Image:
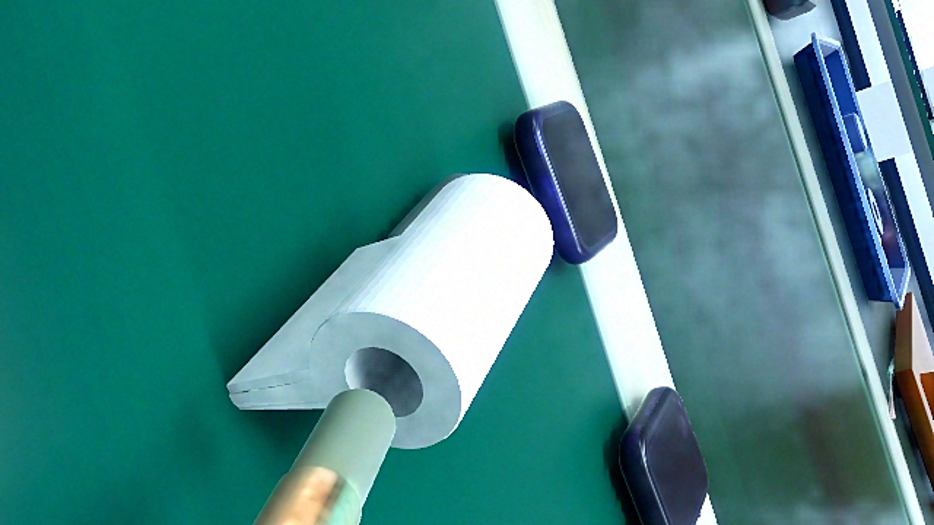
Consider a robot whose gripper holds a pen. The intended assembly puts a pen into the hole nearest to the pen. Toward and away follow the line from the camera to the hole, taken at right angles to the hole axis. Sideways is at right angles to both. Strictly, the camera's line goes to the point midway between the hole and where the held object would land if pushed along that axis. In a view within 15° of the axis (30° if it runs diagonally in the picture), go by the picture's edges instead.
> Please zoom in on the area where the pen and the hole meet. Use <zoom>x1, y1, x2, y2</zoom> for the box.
<zoom>180, 205, 500, 525</zoom>
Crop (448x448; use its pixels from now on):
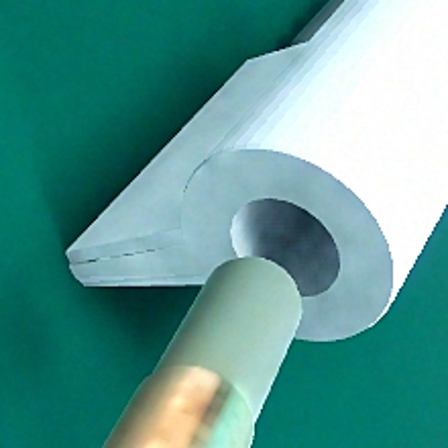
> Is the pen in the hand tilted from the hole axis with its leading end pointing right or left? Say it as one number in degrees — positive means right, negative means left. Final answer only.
-5
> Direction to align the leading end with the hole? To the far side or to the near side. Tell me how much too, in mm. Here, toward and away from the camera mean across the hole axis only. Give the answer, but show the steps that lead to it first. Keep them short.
Leading end at (257, 293), hole at (284, 248)
Gap along the axis ≈ 10.4 mm
Pushed straight in, it lands at (301, 230)
Its miss has a component of 24.3 px to the near side
Scale that way ≈ 6.87 px/mm
Offset = 24.3 / 6.87 = 3.5 mm
So: Far side, 3.5 mm
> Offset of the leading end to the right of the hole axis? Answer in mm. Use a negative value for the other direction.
+0.3
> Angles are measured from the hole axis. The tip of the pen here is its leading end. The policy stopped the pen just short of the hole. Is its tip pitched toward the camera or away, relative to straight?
Its tip is pitched away from the camera.
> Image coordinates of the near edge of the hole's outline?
(310, 212)
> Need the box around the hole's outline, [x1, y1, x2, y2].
[230, 198, 340, 297]
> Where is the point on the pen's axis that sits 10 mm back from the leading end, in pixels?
(224, 357)
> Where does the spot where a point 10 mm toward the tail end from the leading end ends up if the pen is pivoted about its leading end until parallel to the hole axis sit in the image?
(208, 361)
